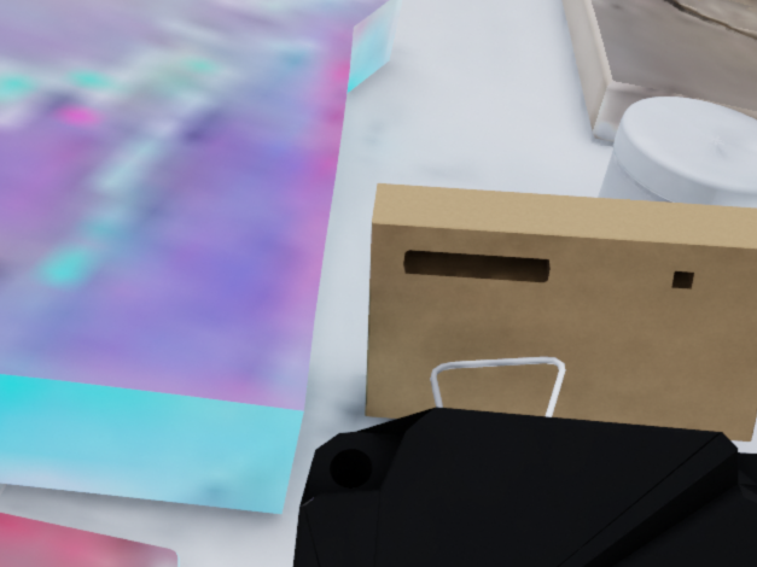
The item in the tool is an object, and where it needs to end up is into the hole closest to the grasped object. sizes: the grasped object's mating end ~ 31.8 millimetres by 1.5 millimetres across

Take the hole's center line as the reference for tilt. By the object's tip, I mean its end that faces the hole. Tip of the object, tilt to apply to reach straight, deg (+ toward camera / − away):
2°
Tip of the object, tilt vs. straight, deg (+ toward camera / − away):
-2°
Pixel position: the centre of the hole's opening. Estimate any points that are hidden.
(476, 266)
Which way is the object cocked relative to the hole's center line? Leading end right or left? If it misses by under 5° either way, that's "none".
none
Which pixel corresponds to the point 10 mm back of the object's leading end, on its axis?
(497, 384)
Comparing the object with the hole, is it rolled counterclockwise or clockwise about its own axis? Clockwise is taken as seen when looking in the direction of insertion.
counterclockwise
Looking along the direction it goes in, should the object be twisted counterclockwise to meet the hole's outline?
No.
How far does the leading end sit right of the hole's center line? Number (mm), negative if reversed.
5.6
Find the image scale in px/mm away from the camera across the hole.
3.3
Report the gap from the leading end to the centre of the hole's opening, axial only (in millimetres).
33.0 mm
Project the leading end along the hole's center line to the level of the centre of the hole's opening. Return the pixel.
(498, 285)
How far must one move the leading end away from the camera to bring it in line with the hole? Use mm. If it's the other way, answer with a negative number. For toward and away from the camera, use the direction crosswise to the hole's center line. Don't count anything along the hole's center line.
-5.6
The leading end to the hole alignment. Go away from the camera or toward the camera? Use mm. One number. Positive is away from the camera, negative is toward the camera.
-5.6
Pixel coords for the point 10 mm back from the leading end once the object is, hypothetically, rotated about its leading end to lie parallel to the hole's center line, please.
(498, 386)
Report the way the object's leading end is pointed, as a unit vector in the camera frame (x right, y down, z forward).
[0.06, -0.51, 0.86]
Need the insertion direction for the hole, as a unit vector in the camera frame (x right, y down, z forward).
[0.04, -0.55, 0.84]
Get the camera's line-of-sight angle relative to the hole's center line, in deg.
32°
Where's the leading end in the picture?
(498, 360)
